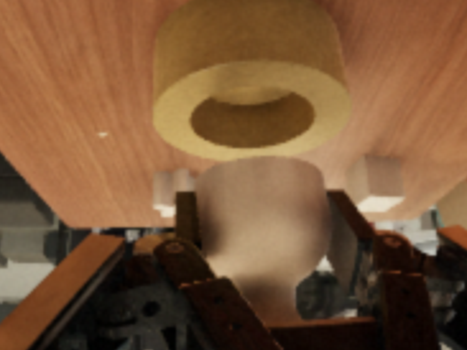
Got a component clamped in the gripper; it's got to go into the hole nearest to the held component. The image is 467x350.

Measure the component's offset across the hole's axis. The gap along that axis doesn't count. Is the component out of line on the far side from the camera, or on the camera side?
On the camera side, 12.4 mm.
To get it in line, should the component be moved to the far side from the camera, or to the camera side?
To the far side from the camera, 12.4 mm.
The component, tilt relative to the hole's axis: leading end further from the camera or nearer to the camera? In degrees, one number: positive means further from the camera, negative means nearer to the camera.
0
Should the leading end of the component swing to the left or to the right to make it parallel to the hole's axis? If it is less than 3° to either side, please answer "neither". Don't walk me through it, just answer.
neither
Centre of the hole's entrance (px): [252, 120]
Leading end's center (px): [258, 183]
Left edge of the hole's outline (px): [190, 125]
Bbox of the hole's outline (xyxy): [190, 86, 315, 148]
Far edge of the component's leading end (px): [260, 205]
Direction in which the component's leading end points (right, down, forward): [-0.01, -0.94, 0.34]
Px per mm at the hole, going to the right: 2.5
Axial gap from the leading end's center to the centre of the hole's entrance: 32.2 mm
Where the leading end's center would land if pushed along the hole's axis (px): [253, 105]
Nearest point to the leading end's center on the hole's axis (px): [257, 195]
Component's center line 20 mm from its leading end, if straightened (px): [262, 237]
